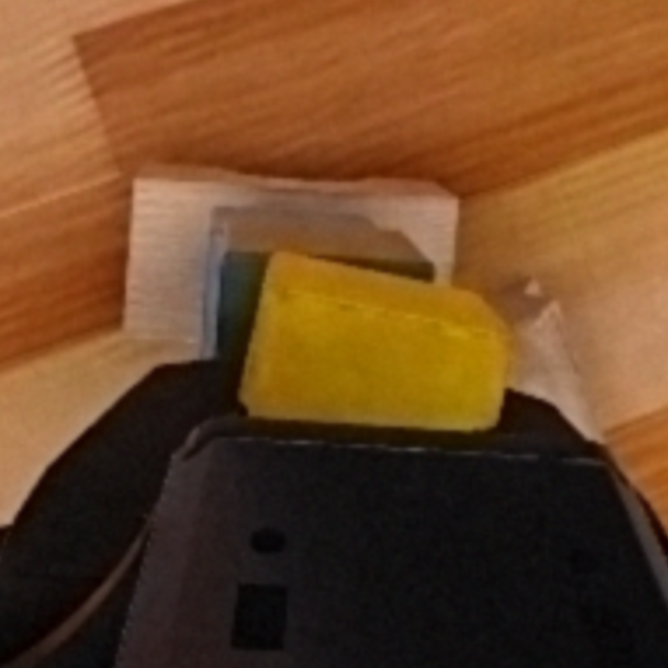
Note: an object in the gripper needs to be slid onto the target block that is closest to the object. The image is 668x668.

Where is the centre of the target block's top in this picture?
(323, 363)
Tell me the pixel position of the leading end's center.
(353, 377)
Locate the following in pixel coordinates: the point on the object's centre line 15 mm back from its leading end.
(358, 407)
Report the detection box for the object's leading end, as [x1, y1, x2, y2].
[224, 248, 480, 503]
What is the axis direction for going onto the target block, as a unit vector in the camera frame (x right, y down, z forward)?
[-0.18, -0.07, 0.98]
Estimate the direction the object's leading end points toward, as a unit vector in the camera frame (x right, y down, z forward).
[-0.11, -0.03, 0.99]
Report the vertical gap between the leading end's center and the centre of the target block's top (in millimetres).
4.5
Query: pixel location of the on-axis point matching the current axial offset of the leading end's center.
(325, 372)
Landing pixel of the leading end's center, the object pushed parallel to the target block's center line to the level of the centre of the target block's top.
(350, 367)
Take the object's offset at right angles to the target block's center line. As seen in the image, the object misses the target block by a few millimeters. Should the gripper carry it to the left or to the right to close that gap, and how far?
To the left, 3.3 mm
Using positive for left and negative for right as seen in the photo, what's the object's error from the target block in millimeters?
-3.3 mm
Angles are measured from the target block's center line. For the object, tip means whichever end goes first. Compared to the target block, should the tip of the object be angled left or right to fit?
Left.
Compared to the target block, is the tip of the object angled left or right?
Right.
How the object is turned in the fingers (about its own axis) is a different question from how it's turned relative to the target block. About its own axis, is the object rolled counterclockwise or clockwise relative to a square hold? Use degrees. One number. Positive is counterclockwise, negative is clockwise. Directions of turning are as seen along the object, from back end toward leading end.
-7.1
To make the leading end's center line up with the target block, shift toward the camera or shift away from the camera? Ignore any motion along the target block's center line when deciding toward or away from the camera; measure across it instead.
toward
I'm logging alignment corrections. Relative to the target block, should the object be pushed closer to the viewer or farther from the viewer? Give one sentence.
It should be pushed closer to the viewer.
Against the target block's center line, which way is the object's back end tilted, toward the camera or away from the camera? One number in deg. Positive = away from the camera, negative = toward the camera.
-3.5
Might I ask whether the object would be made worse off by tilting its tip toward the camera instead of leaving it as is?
No
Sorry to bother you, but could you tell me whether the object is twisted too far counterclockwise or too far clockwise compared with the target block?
Clockwise
